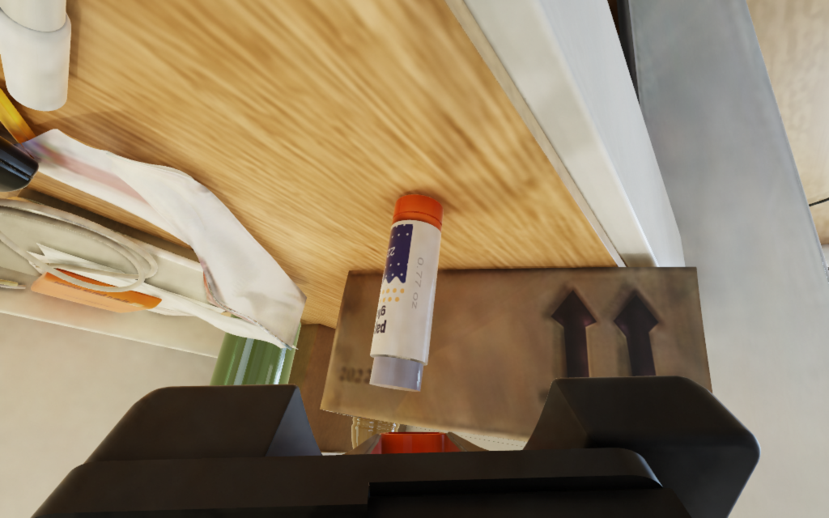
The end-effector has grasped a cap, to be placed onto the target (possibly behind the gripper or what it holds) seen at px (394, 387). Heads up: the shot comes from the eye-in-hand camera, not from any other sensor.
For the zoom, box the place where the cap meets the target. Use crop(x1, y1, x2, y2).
crop(320, 320, 500, 500)
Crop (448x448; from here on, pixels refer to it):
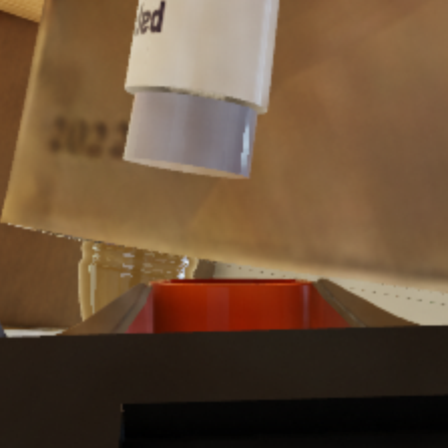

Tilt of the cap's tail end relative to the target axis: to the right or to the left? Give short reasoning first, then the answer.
Leading end at (232, 281)
10 mm back along its center line: (231, 350)
If it were straight, that would be at (222, 349)
The difference has a component of 9.0 px to the right
At about 6.32 px/mm, that's 9.0 / 6.32 = 1.4 mm
Its tail end leans asin(1.4 / 10) = 8° that way, so its leading end points to the left
So: Right

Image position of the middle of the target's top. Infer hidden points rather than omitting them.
(186, 168)

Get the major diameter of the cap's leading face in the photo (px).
165

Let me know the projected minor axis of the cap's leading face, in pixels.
7

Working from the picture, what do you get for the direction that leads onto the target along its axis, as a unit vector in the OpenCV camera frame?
[0.14, -0.91, 0.38]

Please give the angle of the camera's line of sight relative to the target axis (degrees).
87

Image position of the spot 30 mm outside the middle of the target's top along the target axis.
(155, 364)

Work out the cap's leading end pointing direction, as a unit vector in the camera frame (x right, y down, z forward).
[0.00, -0.92, 0.38]

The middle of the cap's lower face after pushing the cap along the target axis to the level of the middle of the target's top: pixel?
(245, 176)

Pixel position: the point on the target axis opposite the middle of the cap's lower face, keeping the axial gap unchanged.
(170, 270)
